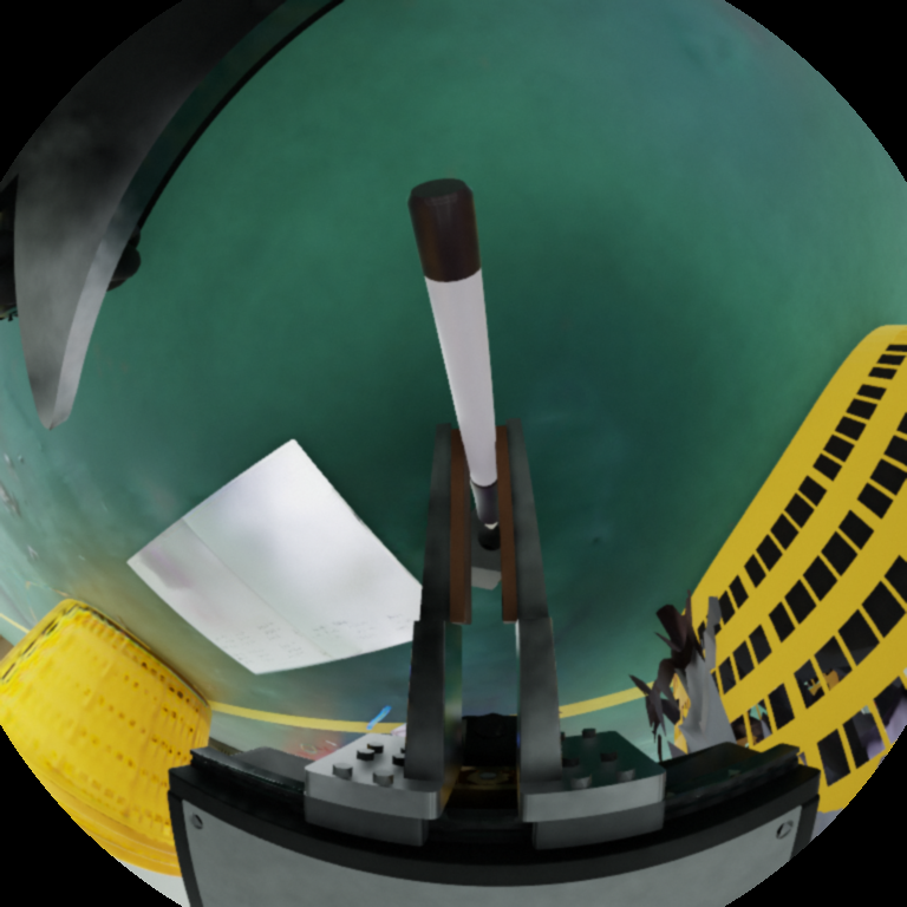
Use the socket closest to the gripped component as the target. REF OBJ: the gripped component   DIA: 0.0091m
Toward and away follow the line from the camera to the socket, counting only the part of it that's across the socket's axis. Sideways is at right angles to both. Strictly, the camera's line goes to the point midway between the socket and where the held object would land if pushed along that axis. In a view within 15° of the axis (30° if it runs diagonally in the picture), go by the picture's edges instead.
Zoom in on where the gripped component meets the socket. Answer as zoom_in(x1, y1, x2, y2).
zoom_in(420, 460, 540, 580)
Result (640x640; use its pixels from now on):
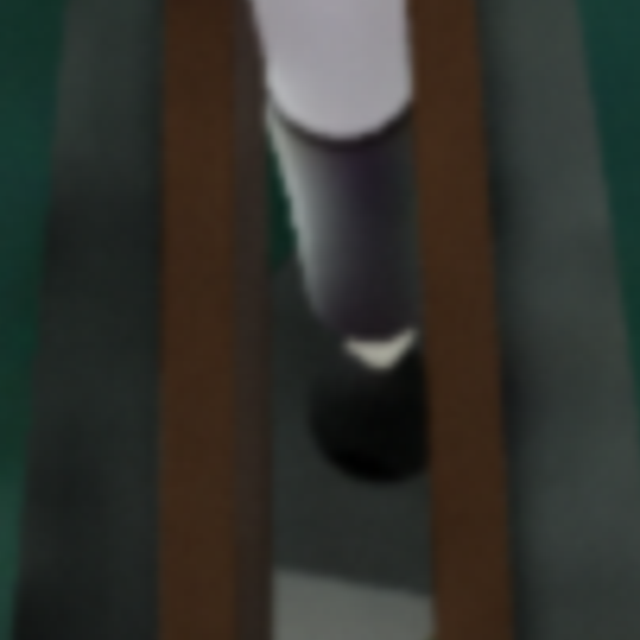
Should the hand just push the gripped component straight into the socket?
No. Swing the gripped component's back end 7 degrees right and 4 degrees away from the camera, pivoting on its leading end. Move the gripped component 1 mm right and 4 mm towards the camera. Then push it straight in.
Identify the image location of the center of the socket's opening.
(381, 411)
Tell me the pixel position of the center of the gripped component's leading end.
(382, 364)
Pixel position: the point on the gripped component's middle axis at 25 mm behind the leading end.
(369, 265)
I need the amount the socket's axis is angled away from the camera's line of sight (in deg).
17 degrees
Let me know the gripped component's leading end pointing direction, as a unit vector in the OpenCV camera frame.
[0.13, 0.47, 0.87]
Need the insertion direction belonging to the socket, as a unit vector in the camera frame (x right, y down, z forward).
[0.00, 0.49, 0.87]
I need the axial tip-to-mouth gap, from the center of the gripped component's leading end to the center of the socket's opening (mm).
1 mm
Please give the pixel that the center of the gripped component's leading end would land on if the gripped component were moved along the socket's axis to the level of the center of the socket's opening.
(381, 368)
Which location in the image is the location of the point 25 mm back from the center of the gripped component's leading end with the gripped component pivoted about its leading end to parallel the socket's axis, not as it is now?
(418, 255)
